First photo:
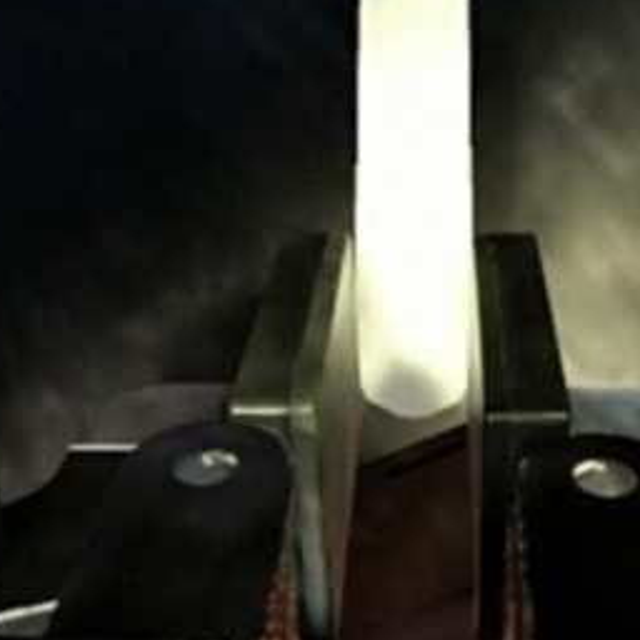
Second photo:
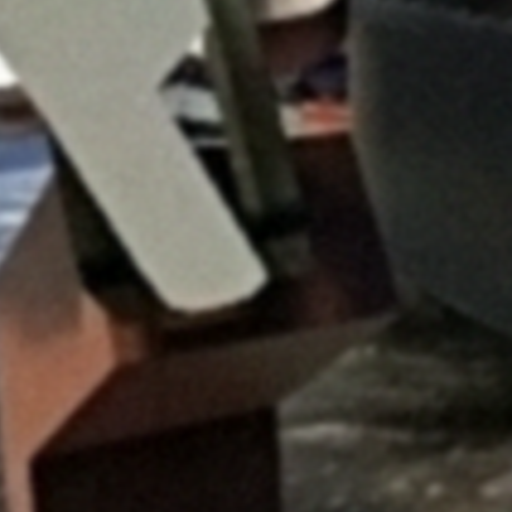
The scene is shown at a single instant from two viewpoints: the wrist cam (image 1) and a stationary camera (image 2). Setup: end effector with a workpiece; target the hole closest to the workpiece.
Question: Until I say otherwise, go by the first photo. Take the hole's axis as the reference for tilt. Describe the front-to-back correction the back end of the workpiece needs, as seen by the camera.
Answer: Leaning away from the camera
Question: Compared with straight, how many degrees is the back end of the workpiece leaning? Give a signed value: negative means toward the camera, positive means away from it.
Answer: -8°
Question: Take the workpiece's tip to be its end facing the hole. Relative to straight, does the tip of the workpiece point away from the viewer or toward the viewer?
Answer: away
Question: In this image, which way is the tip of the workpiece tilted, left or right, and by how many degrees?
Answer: Left, 22 degrees
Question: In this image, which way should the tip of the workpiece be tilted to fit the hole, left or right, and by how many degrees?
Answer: Right, 22 degrees
